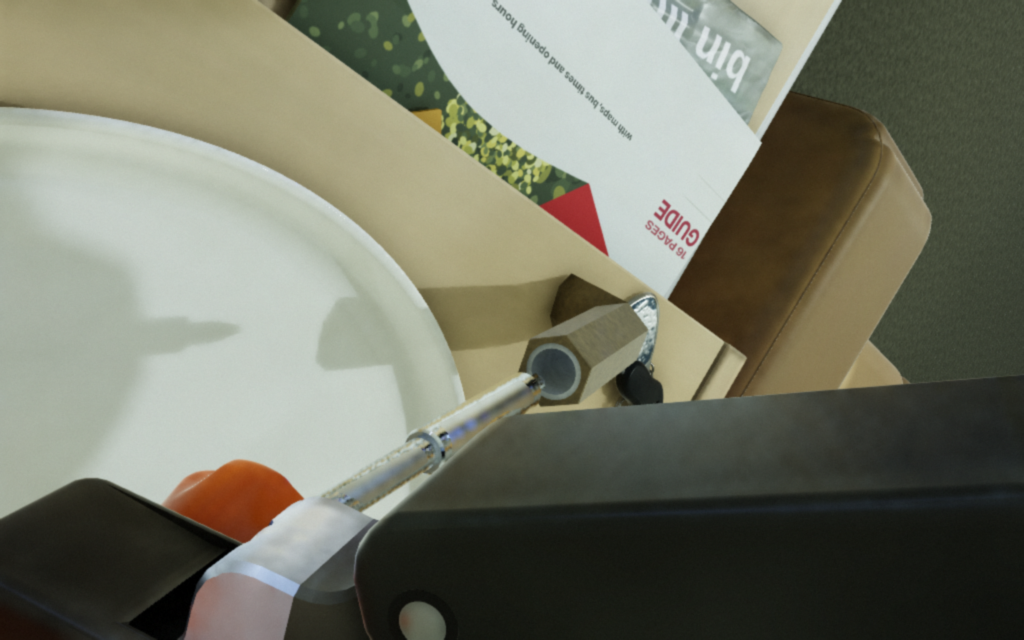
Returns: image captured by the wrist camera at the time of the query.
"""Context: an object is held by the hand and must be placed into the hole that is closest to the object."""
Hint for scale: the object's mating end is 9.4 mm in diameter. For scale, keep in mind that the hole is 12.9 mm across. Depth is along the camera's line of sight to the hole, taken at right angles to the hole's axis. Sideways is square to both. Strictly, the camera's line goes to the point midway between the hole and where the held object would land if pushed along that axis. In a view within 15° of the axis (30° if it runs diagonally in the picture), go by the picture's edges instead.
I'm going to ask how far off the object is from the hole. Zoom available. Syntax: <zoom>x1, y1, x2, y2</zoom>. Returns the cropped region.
<zoom>490, 300, 660, 470</zoom>
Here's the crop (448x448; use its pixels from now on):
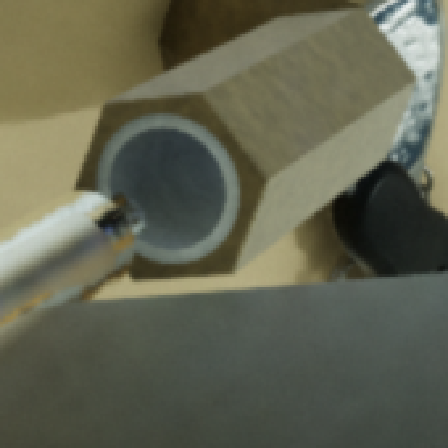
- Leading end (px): (137, 209)
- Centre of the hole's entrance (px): (166, 189)
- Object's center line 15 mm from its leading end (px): (70, 250)
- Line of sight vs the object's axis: 28°
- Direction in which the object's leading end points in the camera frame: [0.43, -0.19, 0.88]
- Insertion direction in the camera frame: [0.40, -0.16, 0.90]
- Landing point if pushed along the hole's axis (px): (206, 167)
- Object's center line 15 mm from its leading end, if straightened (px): (76, 247)
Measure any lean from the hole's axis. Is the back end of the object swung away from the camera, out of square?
Yes
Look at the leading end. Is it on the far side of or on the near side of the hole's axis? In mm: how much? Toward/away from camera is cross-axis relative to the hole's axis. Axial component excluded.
5 mm to the near side
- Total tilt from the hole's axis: 3°
